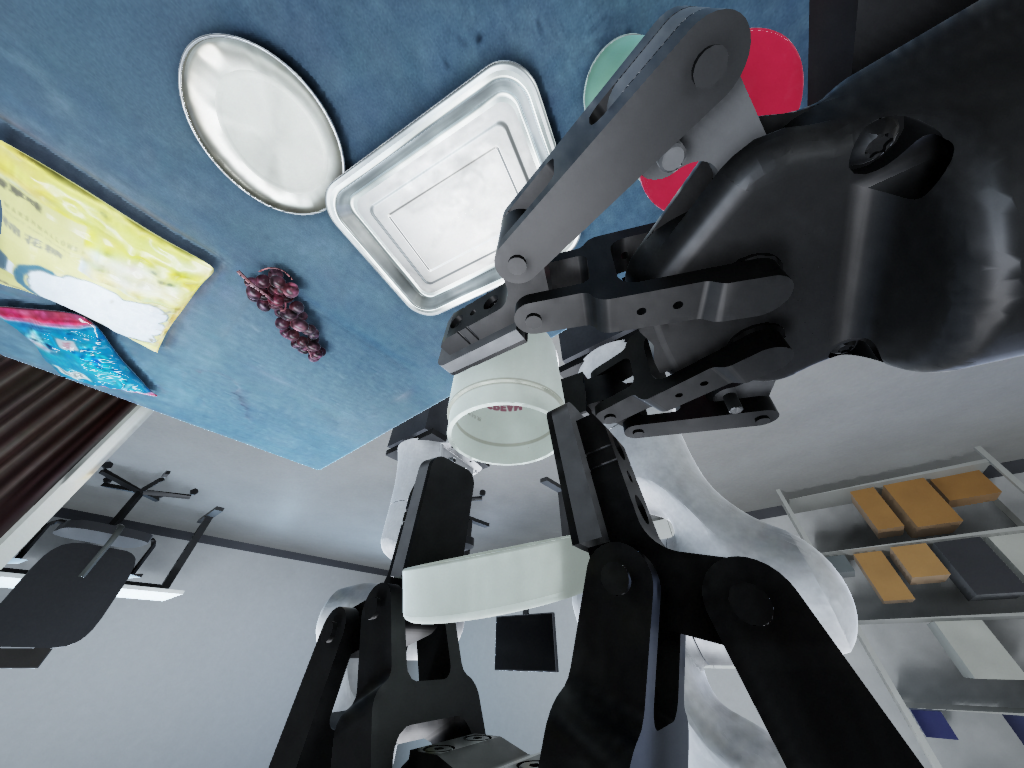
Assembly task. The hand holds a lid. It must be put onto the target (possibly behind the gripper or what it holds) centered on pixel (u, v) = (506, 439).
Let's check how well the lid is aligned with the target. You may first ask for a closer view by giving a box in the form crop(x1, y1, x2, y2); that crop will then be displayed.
crop(300, 340, 630, 670)
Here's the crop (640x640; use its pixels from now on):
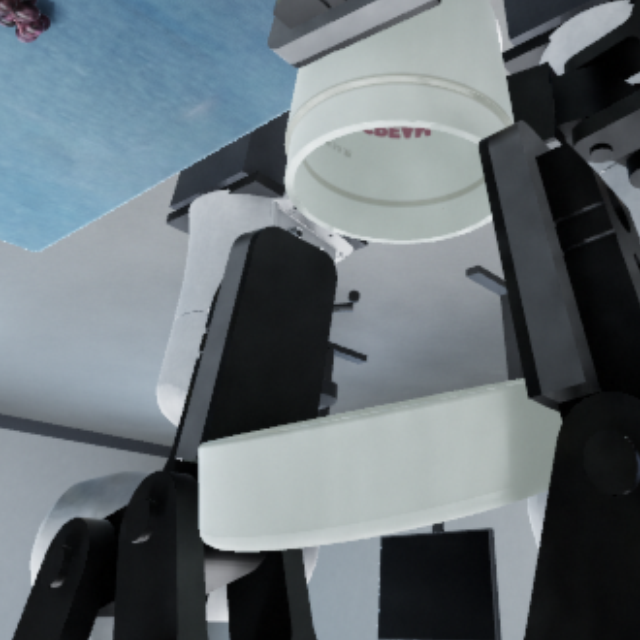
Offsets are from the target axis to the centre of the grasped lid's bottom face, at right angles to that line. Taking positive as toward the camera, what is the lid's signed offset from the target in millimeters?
+8 mm
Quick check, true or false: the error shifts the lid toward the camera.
True
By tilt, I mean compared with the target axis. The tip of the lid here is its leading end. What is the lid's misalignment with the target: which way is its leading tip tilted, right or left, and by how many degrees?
Left, 10.4 degrees
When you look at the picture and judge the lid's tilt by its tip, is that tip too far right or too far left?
The tip is too far left.
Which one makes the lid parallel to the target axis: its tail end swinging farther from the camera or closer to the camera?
Closer
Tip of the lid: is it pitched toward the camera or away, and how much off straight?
Toward, 14.2°
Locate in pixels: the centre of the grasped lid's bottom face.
x=396, y=404
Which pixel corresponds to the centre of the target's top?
x=400, y=192
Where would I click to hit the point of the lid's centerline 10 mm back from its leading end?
x=408, y=487
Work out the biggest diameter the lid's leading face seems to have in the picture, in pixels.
391
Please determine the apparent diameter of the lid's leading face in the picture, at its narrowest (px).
6
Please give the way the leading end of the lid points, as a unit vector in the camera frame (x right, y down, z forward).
[-0.17, -0.88, 0.45]
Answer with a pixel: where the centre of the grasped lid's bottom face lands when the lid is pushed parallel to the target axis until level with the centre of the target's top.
x=401, y=169
